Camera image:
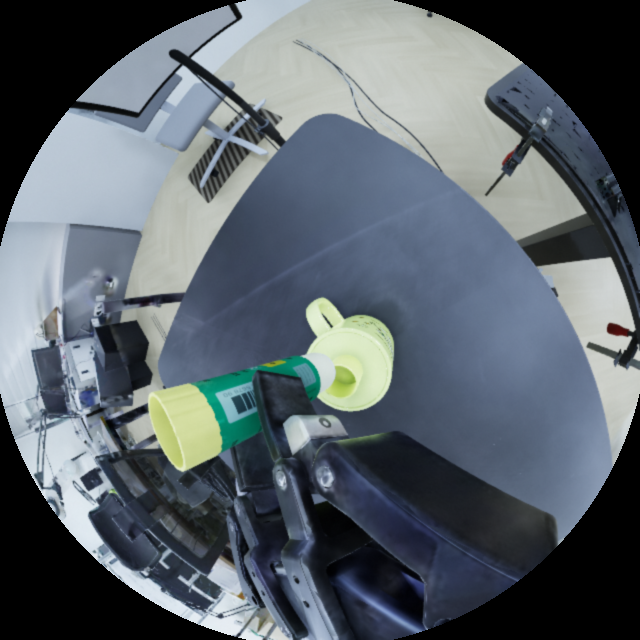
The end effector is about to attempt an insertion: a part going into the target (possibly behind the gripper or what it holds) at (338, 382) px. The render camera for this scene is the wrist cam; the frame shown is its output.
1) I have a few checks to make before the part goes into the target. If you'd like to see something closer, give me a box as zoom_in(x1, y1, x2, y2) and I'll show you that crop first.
zoom_in(190, 270, 410, 490)
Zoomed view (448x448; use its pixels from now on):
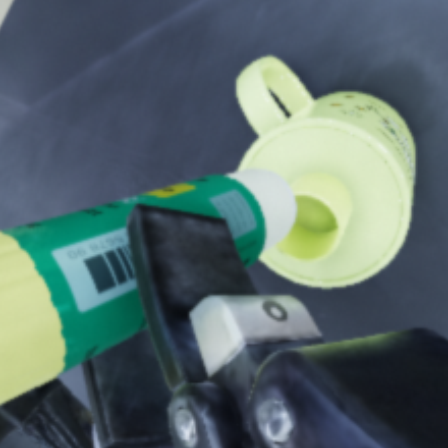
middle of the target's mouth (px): [303, 228]
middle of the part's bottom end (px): [264, 204]
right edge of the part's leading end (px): [297, 210]
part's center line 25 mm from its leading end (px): [222, 223]
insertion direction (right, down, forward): [0.32, -0.13, 0.94]
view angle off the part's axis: 33.2 degrees
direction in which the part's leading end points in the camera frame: [0.50, -0.04, 0.87]
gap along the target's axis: 23.7 mm
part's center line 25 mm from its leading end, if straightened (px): [236, 232]
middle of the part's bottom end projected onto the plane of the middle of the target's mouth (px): [284, 184]

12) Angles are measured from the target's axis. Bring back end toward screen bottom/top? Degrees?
Toward screen bottom, 4.3°

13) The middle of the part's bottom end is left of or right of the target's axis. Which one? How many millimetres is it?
8.0 mm left

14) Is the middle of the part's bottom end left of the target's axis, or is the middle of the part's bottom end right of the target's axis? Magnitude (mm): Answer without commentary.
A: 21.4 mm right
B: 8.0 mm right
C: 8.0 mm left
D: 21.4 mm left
C

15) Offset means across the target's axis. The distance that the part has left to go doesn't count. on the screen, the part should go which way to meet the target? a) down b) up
a

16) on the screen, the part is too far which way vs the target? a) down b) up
b

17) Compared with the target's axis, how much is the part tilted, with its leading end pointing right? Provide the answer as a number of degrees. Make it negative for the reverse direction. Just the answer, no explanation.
10.8
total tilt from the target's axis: 11.7 degrees
